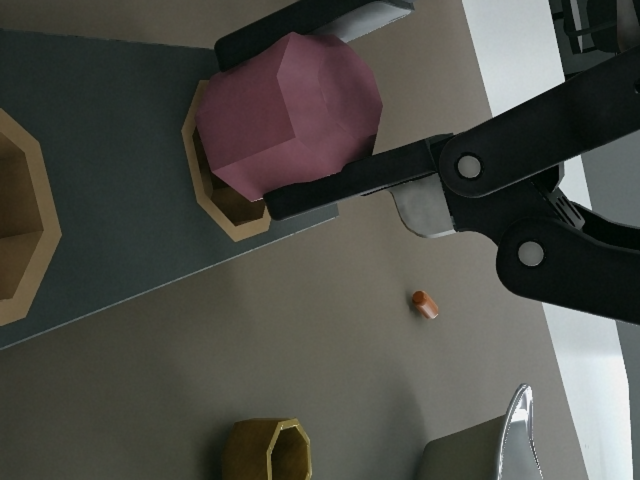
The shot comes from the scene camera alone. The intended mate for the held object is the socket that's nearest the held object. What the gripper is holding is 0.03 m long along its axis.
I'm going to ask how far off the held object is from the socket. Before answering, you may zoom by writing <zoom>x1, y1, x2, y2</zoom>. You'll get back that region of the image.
<zoom>110, 20, 410, 320</zoom>
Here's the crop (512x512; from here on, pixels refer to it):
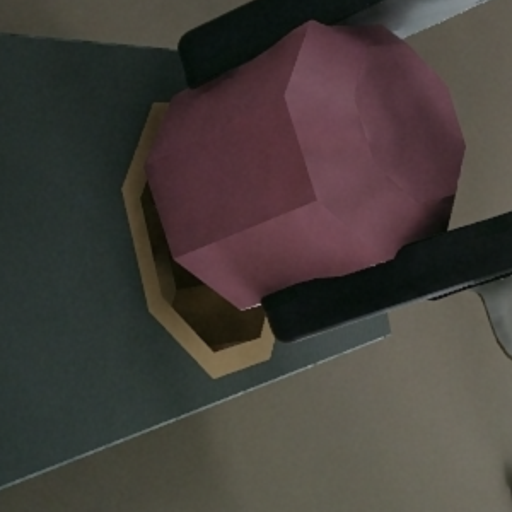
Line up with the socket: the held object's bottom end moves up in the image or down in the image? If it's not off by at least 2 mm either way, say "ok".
Down
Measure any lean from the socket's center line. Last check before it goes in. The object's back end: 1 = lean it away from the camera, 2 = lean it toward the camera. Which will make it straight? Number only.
1
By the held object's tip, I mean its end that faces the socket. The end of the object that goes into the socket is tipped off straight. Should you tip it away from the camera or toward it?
toward
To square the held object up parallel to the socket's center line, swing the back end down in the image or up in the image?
Down
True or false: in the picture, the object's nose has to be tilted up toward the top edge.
True
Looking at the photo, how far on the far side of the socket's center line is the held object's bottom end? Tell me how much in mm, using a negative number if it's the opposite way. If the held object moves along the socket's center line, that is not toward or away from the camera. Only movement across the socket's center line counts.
-1.8
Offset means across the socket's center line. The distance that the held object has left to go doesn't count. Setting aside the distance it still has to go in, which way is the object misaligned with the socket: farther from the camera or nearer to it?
Nearer
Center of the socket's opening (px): (214, 237)
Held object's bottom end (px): (237, 198)
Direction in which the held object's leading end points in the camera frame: [-0.73, 0.19, 0.66]
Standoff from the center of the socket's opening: 5.9 mm
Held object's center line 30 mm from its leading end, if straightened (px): (449, 149)
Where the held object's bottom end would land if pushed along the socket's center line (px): (199, 207)
